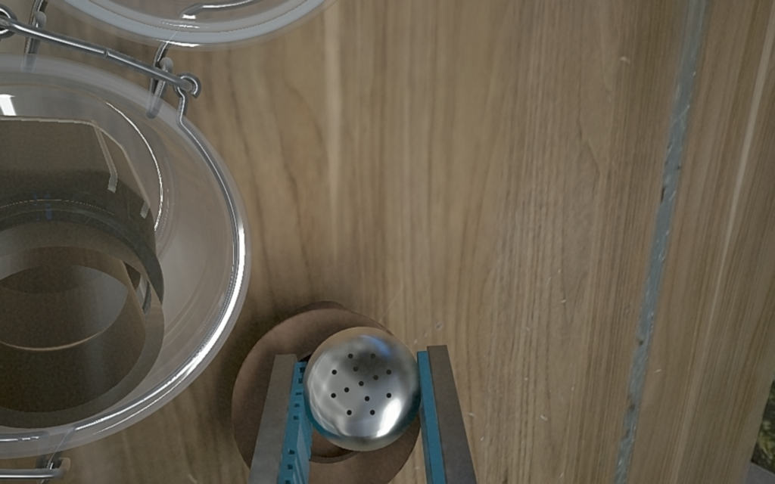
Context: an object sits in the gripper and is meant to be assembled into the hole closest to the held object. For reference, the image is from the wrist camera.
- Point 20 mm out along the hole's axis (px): (323, 407)
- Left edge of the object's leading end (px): (309, 392)
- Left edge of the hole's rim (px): (271, 404)
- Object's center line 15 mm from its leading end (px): (362, 386)

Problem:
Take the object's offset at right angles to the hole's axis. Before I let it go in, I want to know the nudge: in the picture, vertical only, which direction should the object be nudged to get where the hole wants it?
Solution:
Down

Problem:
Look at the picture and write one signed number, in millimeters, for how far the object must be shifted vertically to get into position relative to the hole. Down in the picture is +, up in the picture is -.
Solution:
+3.8 mm
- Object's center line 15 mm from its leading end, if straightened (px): (364, 393)
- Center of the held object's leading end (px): (364, 392)
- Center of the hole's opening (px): (327, 404)
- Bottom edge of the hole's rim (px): (326, 463)

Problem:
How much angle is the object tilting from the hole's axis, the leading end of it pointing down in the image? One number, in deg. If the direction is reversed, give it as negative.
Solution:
8

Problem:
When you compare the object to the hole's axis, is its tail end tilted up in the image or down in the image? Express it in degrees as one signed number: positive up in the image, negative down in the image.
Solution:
8
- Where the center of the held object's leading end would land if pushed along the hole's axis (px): (364, 391)
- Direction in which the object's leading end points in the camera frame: [0.00, 0.38, 0.93]

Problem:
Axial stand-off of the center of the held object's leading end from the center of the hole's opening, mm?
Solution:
Unclear from nearly end-on: about 0 to 10 mm. A side view would help.

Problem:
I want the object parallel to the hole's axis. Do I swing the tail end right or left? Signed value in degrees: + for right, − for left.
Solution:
2
